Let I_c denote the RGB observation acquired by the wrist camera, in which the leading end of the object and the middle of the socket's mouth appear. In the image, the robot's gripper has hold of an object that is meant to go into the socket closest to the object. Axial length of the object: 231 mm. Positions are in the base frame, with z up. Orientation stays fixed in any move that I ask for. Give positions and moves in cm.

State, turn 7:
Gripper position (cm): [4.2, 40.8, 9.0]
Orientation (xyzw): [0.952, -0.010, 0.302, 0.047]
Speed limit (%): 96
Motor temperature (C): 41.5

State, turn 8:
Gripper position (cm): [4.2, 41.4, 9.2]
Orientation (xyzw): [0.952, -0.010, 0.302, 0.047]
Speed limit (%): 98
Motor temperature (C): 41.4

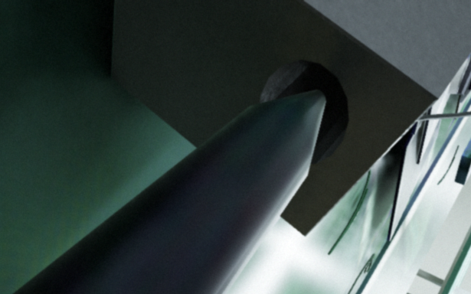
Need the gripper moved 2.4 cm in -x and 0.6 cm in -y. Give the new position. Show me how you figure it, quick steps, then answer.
Now at [4.2, 41.4, 9.2]
Move by [-2.4, -0.6, 0.0]
x: 4.2 - 2.4 = 1.8
y: 41.4 - 0.6 = 40.8
z: 9.2 + 0.0 = 9.2
Answer: [1.8, 40.8, 9.2]
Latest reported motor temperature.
41.4 C
